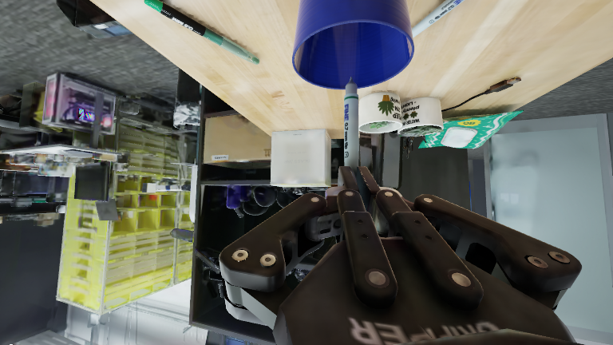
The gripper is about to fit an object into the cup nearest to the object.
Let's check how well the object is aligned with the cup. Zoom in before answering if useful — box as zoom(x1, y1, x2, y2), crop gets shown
zoom(240, 0, 460, 220)
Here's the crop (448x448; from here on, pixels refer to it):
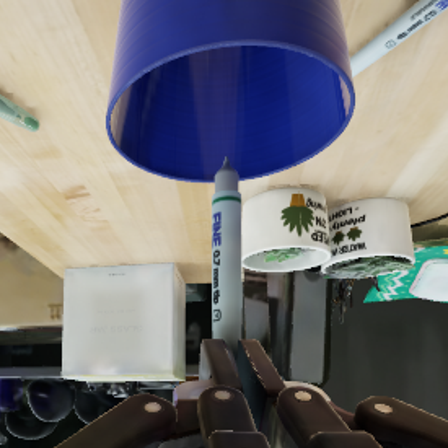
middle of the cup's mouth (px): (224, 129)
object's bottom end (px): (226, 156)
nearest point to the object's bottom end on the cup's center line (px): (224, 140)
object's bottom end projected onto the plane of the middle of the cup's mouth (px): (226, 147)

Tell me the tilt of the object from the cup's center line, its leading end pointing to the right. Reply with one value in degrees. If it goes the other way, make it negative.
0

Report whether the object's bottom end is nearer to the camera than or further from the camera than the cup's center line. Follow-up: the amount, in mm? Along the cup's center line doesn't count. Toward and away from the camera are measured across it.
11.6 mm further

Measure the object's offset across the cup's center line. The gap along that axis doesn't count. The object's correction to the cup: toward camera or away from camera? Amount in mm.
Toward camera, 11.6 mm.
